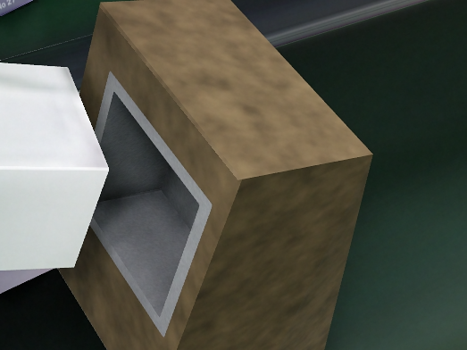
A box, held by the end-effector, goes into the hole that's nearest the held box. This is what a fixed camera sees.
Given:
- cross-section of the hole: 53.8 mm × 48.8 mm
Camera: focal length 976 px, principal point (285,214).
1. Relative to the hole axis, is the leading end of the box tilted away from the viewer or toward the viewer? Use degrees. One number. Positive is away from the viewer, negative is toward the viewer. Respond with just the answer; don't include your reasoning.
-5.0
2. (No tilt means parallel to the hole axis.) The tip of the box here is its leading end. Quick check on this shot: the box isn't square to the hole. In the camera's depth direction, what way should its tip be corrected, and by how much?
Away from the camera, 5.0°
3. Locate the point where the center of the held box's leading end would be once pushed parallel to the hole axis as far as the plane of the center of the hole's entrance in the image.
(93,163)
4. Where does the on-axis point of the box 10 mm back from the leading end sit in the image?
(40,166)
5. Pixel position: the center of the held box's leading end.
(70,166)
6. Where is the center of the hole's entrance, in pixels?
(136,204)
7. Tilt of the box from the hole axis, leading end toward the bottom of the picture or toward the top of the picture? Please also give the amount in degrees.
9.5 degrees down
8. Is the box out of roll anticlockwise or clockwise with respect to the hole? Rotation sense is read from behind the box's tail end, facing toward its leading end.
Clockwise
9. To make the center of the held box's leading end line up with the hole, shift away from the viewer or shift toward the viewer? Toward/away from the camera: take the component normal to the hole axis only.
Toward
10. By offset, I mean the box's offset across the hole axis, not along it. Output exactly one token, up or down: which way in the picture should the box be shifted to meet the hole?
down
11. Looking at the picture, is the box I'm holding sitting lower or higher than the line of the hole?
higher
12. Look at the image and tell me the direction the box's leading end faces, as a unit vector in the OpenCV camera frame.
[0.84, -0.02, 0.53]
